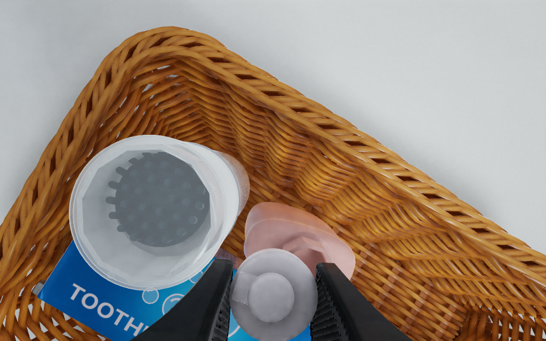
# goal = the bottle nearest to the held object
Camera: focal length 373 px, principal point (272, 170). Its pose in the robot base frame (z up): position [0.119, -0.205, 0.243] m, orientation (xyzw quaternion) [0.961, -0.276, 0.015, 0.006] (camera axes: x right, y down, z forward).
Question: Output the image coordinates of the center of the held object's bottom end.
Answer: (272, 288)
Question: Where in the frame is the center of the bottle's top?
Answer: (307, 271)
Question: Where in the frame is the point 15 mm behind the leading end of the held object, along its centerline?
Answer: (274, 297)
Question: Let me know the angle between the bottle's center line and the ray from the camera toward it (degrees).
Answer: 17°
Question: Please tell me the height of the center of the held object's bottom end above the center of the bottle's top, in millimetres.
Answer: 13.9 mm
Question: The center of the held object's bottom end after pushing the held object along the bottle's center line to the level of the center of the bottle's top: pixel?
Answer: (271, 275)
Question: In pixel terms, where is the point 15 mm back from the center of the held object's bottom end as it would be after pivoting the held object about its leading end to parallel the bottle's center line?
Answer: (274, 305)
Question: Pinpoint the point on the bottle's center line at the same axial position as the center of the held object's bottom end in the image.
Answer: (312, 283)
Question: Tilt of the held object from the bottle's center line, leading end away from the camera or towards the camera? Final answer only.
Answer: away
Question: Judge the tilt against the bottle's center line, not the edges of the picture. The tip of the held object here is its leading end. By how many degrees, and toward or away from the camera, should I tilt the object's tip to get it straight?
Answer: 8 degrees, toward the camera.
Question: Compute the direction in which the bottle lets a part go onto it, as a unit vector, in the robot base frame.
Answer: [0.00, 0.00, -1.00]
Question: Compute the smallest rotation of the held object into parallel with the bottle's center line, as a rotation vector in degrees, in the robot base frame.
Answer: [7, -4, 0]
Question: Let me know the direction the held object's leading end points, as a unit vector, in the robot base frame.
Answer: [-0.07, -0.13, -0.99]
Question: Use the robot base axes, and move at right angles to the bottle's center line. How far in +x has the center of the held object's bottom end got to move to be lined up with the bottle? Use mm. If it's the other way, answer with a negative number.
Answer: 11.8
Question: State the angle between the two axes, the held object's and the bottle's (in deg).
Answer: 8°
